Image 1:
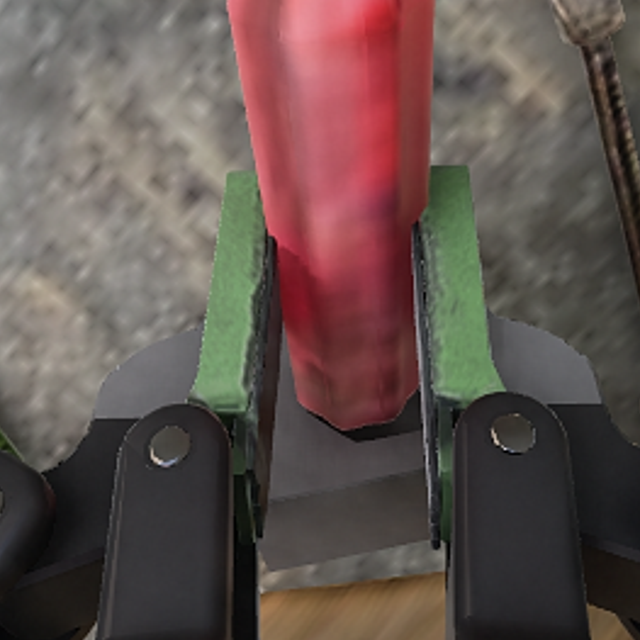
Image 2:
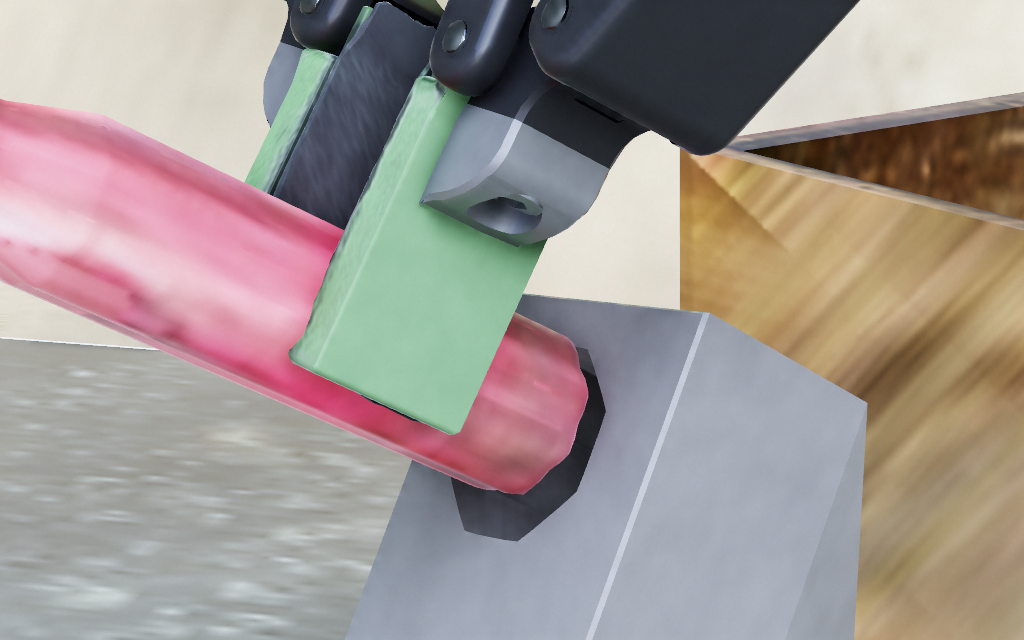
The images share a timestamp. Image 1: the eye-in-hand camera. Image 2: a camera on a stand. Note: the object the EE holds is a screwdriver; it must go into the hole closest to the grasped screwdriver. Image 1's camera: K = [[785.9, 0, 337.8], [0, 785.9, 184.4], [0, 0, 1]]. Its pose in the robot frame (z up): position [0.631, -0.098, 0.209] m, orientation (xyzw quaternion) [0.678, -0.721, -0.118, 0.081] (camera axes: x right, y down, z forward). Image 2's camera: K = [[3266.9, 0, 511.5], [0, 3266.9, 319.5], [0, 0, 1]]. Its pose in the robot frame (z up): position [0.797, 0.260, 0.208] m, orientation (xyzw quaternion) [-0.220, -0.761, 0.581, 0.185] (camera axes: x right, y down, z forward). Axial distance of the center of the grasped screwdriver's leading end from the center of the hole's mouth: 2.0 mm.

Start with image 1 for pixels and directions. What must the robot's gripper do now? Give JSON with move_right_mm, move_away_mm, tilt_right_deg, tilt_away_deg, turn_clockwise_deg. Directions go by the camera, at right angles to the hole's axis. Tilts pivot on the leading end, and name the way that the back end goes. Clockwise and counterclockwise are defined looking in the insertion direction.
{"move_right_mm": 3.0, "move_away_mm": 2.9, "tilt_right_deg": -1, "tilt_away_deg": -2, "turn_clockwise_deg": 0}
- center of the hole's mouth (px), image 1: [372, 366]
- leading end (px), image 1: [357, 377]
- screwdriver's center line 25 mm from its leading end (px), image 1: [349, 291]
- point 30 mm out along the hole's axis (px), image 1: [364, 268]
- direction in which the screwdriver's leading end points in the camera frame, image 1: [0.07, 0.72, 0.69]
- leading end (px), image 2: [537, 419]
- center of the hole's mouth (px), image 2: [525, 440]
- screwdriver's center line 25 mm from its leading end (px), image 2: [398, 356]
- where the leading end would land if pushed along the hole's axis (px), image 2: [547, 424]
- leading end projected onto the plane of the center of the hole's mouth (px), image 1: [358, 382]
